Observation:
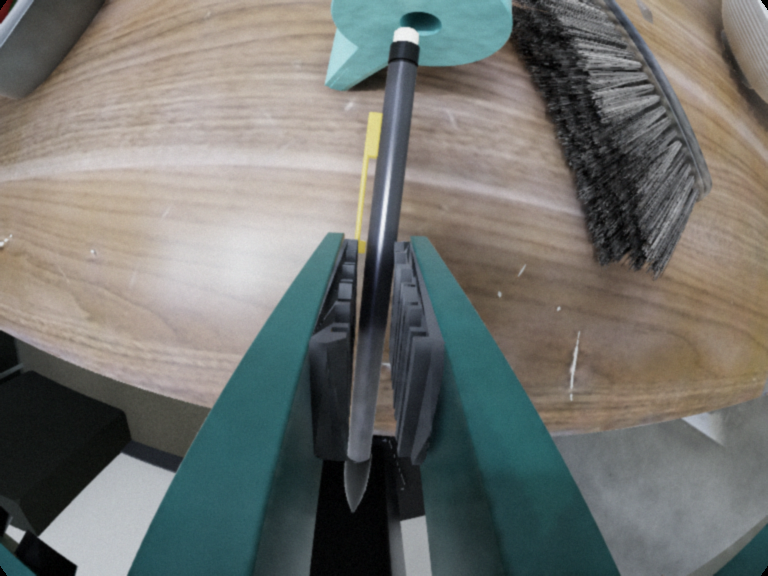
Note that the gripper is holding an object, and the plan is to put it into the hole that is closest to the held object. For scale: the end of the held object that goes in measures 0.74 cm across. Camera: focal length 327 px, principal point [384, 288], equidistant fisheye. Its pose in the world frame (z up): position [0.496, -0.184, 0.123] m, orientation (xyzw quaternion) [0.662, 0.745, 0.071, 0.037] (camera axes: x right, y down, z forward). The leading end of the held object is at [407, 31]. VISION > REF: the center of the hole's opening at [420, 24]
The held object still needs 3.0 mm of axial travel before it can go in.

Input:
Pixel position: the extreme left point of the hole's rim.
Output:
[399, 21]
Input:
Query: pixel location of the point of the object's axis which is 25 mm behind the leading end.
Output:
[396, 119]
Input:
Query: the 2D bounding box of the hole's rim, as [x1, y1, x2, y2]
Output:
[399, 11, 442, 35]
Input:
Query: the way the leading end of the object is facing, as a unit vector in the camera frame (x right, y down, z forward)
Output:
[0.11, -0.96, -0.25]
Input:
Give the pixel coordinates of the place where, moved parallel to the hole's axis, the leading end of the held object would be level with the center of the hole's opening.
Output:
[408, 23]
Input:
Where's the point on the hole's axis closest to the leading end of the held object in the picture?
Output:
[419, 32]
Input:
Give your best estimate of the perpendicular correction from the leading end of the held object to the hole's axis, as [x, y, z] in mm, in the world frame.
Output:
[0.0, 3.1, 0.4]
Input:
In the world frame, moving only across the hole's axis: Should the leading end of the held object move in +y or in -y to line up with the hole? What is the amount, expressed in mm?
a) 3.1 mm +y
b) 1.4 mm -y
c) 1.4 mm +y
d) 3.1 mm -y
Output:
a
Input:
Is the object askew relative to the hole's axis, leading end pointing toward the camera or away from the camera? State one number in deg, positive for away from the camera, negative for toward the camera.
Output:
-6
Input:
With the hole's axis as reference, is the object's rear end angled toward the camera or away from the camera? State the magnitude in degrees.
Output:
6° away
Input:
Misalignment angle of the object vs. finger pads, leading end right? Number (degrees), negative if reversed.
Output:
4
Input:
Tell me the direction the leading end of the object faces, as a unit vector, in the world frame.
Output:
[-0.99, -0.01, 0.10]
